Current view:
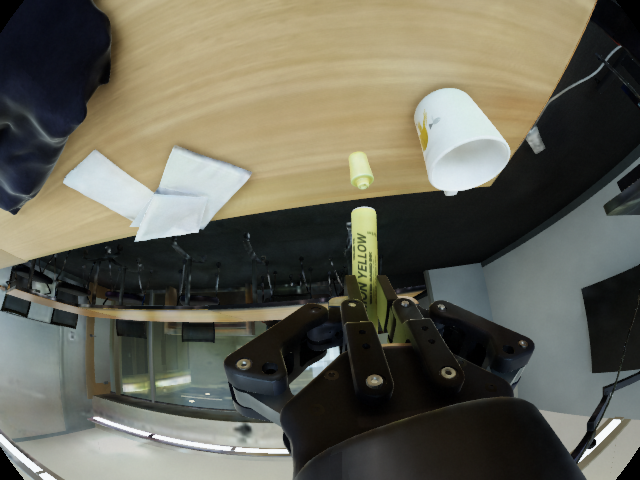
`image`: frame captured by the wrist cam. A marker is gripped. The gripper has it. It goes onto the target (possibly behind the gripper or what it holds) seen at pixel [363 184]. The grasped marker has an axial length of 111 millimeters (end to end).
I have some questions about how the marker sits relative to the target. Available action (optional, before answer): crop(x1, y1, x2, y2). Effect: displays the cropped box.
crop(310, 170, 410, 270)
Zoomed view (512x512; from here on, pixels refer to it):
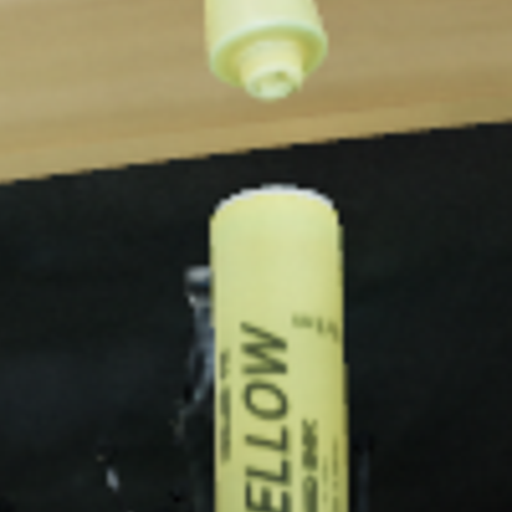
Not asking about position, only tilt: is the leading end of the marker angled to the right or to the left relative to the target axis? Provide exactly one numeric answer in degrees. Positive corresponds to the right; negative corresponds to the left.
7
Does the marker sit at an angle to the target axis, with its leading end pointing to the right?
Yes
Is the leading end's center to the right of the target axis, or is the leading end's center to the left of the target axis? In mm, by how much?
4 mm left
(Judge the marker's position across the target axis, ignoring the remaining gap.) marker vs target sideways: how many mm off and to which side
4 mm, left
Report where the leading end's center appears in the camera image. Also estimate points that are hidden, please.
(274, 213)
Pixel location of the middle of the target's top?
(272, 75)
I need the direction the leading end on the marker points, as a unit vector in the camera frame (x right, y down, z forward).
[0.03, -0.94, 0.34]
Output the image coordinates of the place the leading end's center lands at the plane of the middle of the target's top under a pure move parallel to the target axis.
(249, 79)
